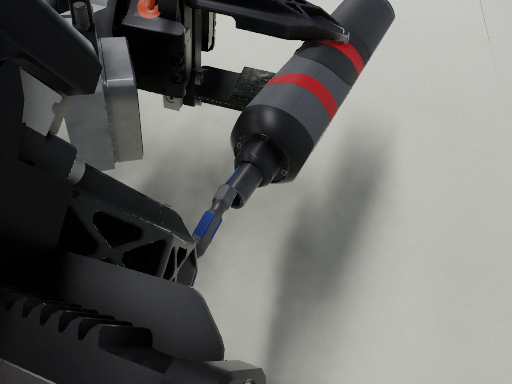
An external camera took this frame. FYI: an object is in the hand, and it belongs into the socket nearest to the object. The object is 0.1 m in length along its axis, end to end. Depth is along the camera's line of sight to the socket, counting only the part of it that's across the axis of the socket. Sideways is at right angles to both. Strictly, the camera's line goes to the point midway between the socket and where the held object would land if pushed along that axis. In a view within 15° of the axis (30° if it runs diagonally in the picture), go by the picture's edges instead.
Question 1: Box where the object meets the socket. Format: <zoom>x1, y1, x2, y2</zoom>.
<zoom>170, 130, 290, 250</zoom>
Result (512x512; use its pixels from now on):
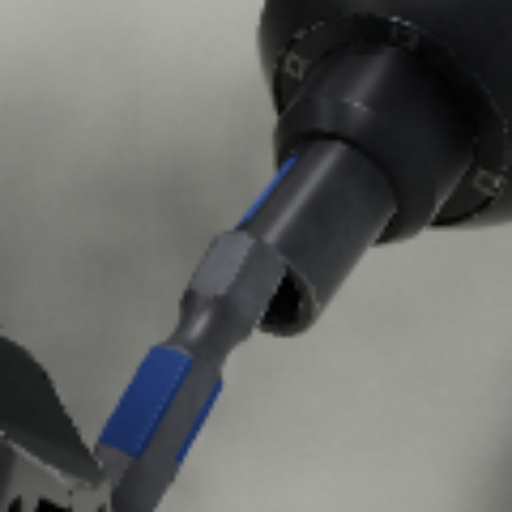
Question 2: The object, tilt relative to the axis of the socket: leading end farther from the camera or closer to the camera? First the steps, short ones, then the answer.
If it were straight, the object would be seen about 51° from end-on
It's seen about 59° from end-on
Its back end leans 59 - 51 = 8° farther from the camera, so its leading end points closer to the camera
Answer: closer
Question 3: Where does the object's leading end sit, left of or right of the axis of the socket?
left
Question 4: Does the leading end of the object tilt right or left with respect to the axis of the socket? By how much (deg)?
left, 7°
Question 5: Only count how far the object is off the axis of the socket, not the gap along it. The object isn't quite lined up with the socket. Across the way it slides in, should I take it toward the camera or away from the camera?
away
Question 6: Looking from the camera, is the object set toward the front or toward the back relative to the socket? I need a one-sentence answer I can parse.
It is set toward the front.
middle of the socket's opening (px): (263, 292)
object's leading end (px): (252, 251)
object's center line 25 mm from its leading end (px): (113, 501)
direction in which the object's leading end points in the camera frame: [0.39, -0.75, 0.53]
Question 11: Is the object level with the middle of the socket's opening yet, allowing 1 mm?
yes
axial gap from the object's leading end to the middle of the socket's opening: 0.5 mm
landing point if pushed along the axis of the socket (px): (255, 248)
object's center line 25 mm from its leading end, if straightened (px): (92, 461)
